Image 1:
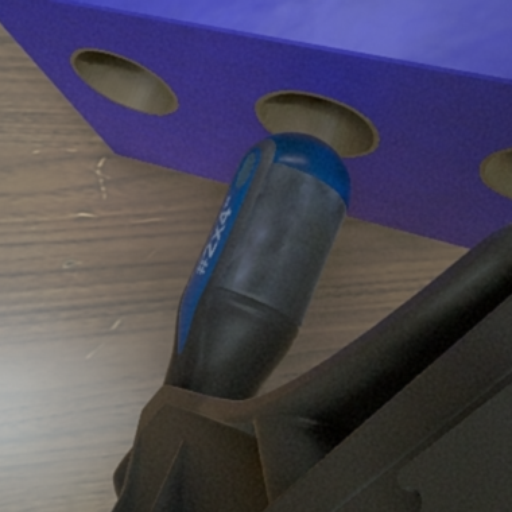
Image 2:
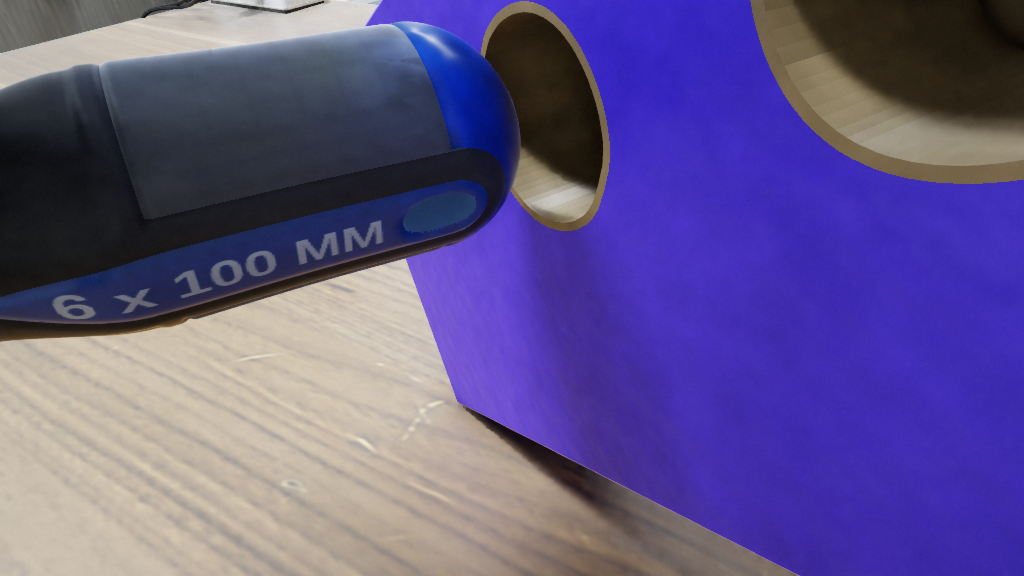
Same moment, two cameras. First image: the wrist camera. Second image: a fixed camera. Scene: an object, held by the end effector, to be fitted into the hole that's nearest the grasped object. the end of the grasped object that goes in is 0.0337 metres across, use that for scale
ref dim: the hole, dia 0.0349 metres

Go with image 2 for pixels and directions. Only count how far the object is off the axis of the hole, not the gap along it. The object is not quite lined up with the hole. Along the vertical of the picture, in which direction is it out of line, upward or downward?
Upward
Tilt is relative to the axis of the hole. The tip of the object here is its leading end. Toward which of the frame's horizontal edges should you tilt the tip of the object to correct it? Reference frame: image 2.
Toward the top edge
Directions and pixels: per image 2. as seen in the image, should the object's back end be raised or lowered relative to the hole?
it should be lowered.
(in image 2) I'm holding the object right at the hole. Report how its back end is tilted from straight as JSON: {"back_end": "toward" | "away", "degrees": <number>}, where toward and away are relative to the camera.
{"back_end": "away", "degrees": 1.8}
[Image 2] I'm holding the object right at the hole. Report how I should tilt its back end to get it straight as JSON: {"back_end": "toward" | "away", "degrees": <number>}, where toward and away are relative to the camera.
{"back_end": "toward", "degrees": 1.8}
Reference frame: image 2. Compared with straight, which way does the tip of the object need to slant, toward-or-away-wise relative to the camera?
Away from the camera
